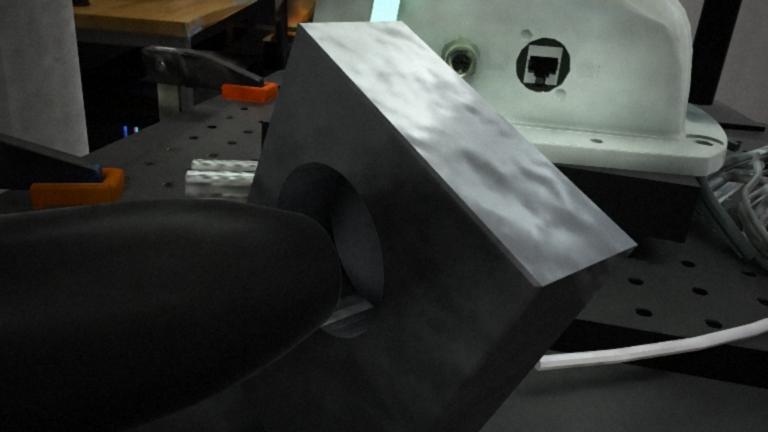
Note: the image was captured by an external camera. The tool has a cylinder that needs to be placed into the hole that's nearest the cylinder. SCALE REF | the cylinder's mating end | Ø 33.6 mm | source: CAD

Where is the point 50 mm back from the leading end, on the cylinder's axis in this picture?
(75, 322)
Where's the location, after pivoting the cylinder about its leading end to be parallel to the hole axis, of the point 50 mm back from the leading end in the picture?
(69, 341)
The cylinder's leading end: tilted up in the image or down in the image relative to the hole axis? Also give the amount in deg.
down, 3 degrees
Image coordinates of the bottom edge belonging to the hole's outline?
(350, 338)
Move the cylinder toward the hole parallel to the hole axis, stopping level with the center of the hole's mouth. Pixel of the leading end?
(318, 266)
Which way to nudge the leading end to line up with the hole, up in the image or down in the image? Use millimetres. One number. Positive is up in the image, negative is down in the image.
3
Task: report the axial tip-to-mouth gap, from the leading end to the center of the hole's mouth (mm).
3 mm
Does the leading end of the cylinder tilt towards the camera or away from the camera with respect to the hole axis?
away
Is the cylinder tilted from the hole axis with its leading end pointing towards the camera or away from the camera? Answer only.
away
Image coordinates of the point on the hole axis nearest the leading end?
(313, 254)
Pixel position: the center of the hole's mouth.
(324, 251)
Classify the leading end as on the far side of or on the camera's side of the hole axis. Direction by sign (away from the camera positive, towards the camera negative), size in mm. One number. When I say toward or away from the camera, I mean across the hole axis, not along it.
4
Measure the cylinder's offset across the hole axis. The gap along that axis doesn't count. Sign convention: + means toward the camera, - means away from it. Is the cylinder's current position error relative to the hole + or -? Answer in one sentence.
The error is -.
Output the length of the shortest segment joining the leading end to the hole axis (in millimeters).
5 mm
